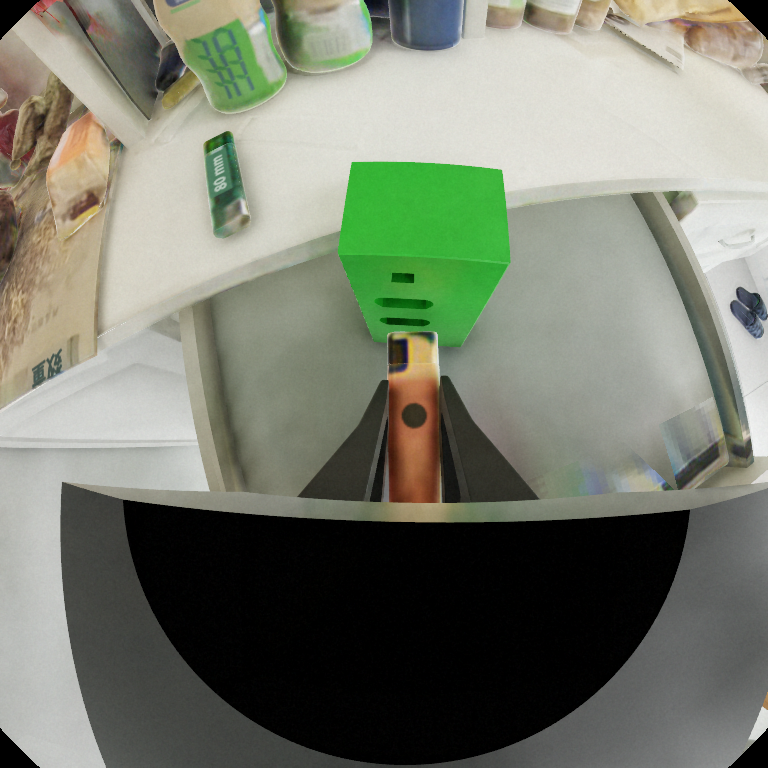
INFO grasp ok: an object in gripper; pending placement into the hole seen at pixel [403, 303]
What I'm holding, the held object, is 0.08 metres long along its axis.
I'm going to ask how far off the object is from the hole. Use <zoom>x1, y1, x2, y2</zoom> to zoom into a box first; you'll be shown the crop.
<zoom>230, 240, 560, 570</zoom>
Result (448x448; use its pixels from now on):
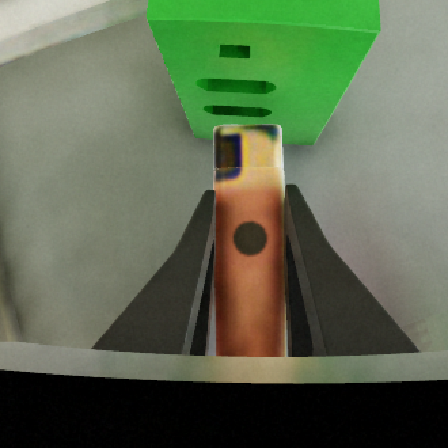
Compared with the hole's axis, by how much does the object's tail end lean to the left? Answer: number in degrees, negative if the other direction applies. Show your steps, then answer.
Leading end at (247, 126)
50 mm back along its center line: (250, 280)
If it were straight, that would be at (237, 280)
The difference has a component of 13.4 px to the right
At about 3.15 px/mm, that's 13.4 / 3.15 = 4.3 mm
Its tail end leans asin(4.3 / 50) = 5° that way, so its leading end points to the left
Answer: -5
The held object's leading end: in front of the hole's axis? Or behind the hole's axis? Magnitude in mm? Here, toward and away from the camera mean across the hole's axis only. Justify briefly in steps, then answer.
Leading end at (247, 126), hole at (235, 86)
Gap along the axis ≈ 9.4 mm
Pushed straight in, it lands at (249, 99)
Its miss has a component of 12.5 px away from the viewer
Scale that way ≈ 1.03 px/mm
Offset = 12.5 / 1.03 = 12.1 mm
Answer: 12.1 mm behind
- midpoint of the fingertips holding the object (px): (250, 199)
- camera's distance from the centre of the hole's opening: 15.0 cm
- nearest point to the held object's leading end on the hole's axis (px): (234, 115)
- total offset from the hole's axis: 12.9 mm
